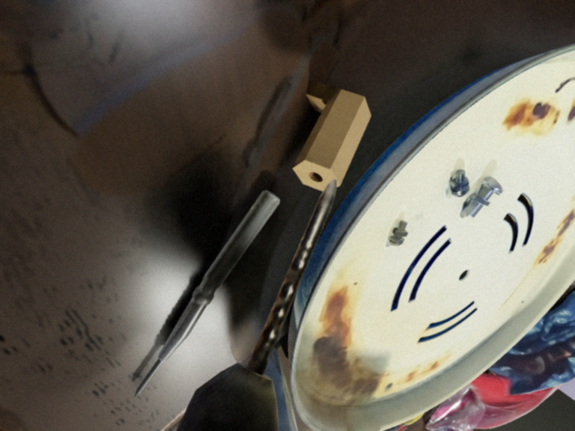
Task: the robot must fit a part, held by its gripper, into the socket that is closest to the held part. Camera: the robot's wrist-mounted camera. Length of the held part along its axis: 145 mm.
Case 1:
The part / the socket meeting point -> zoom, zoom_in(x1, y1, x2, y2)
zoom_in(260, 150, 410, 300)
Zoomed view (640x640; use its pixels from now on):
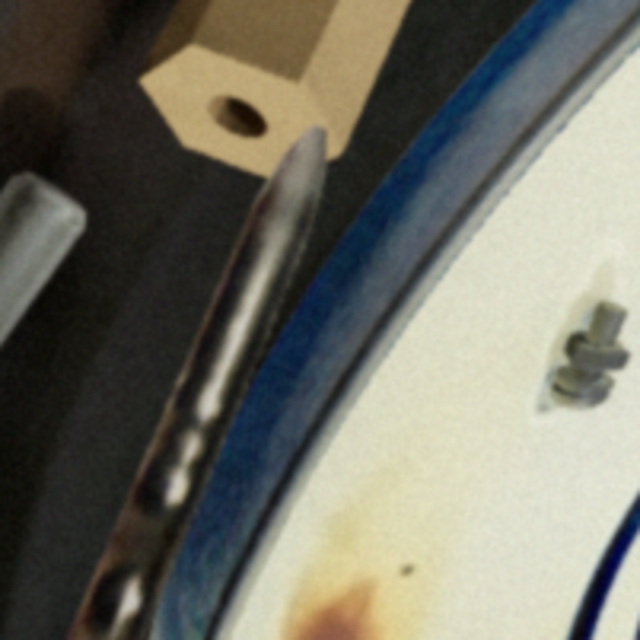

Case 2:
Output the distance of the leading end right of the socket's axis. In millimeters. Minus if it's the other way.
5.7

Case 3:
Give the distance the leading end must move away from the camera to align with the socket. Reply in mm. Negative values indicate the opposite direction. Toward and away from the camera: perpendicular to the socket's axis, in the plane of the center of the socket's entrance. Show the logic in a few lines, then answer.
Leading end at (318, 130), socket at (237, 117)
Gap along the axis ≈ 3.9 mm
Pushed straight in, it lands at (338, 86)
Its miss has a component of 70.5 px closer to the camera
Scale that way ≈ 7.48 px/mm
Offset = 70.5 / 7.48 = 9.4 mm
Final answer: 9.4

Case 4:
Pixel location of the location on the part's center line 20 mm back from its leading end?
(208, 385)

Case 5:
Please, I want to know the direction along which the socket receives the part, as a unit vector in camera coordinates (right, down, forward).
[0.42, -0.83, 0.38]

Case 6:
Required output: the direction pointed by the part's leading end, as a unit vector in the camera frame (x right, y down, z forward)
[0.40, -0.84, 0.37]

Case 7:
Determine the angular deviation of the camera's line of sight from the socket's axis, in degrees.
59

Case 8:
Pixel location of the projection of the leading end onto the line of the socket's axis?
(217, 157)

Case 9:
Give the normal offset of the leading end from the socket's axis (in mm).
11.0
